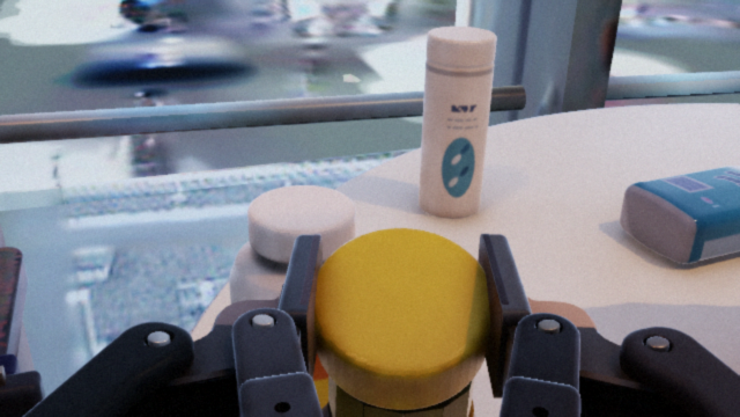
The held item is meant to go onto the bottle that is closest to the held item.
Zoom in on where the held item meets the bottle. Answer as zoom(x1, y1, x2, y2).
zoom(210, 107, 520, 417)
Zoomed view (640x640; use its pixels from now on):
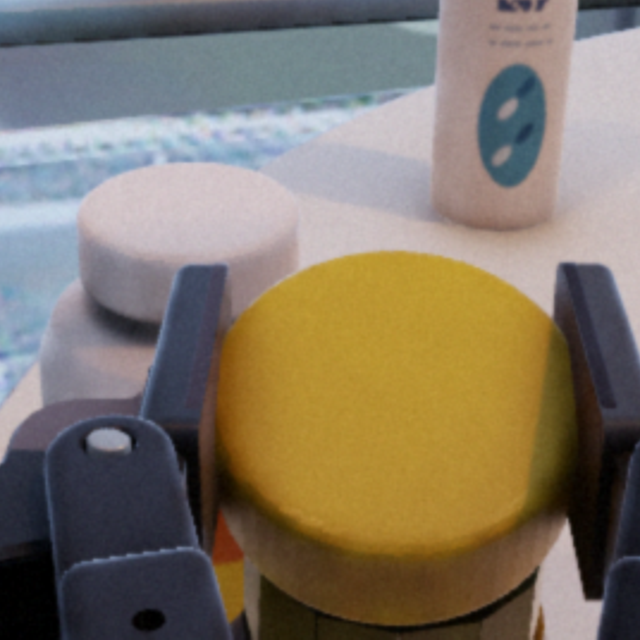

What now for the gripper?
Tilt the held item's back end 20° away from the camera, pivoting on its bottom. Then guide it straight on.

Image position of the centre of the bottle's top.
(395, 527)

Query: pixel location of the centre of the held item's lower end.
(392, 468)

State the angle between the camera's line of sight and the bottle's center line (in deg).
52°

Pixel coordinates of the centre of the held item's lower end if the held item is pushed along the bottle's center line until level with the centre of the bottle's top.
(390, 525)
